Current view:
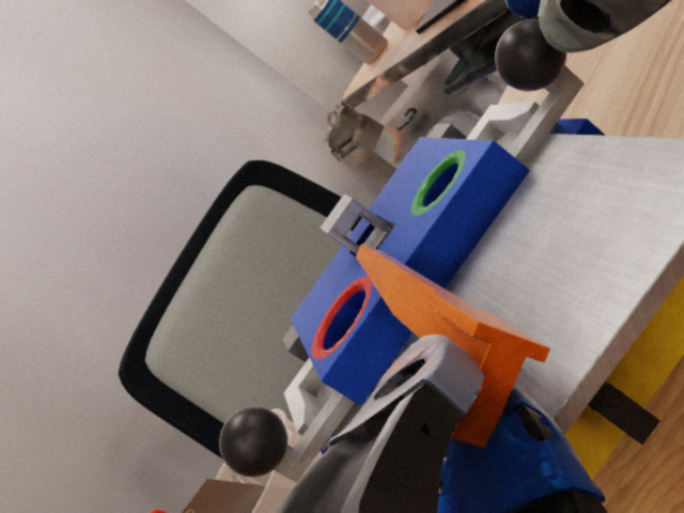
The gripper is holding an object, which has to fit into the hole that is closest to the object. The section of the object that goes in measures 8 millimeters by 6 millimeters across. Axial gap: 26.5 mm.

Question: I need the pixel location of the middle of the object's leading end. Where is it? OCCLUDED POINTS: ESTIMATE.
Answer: (369, 254)
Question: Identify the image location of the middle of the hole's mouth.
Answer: (365, 234)
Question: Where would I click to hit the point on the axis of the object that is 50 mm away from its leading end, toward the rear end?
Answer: (416, 286)
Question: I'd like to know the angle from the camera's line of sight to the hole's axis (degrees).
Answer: 16 degrees
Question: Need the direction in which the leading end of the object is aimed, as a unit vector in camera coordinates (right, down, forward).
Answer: [-0.21, -0.17, 0.96]
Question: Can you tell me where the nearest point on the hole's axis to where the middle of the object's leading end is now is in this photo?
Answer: (384, 246)
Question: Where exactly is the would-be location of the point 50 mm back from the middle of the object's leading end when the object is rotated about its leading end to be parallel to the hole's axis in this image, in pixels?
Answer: (416, 289)
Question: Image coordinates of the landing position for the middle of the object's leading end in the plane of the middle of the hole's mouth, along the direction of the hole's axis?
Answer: (351, 241)
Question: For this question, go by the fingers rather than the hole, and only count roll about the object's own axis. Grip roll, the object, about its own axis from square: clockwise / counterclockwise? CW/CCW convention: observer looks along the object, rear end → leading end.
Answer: counterclockwise
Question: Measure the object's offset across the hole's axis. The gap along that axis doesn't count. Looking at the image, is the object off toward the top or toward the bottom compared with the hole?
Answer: It's off toward the bottom of the image.
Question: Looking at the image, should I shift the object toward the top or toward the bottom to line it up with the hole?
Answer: Shift it toward the top of the image.
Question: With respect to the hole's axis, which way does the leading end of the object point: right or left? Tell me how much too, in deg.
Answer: 0 degrees
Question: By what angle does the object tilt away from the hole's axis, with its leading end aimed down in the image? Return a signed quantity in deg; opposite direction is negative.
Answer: +1
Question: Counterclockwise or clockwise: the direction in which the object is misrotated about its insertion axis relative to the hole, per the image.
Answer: counterclockwise
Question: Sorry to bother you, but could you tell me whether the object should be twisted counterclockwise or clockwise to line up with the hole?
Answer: Clockwise
